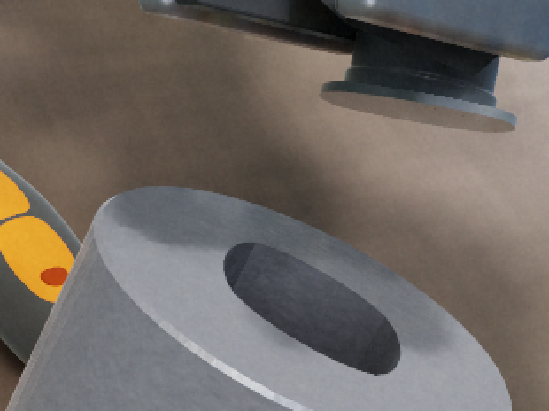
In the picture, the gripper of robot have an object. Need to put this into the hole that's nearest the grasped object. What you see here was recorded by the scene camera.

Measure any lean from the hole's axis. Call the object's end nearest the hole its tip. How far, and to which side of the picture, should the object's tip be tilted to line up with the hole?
17° to the left

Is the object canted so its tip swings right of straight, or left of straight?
Right

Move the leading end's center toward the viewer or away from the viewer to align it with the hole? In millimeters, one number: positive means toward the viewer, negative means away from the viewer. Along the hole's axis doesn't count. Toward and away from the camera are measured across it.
0.3

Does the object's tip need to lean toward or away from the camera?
It needs to lean away from the camera.

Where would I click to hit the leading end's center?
[415, 112]

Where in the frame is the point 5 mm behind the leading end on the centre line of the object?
[424, 66]

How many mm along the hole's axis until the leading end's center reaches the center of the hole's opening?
24.6 mm

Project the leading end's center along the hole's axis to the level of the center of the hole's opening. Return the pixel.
[313, 304]
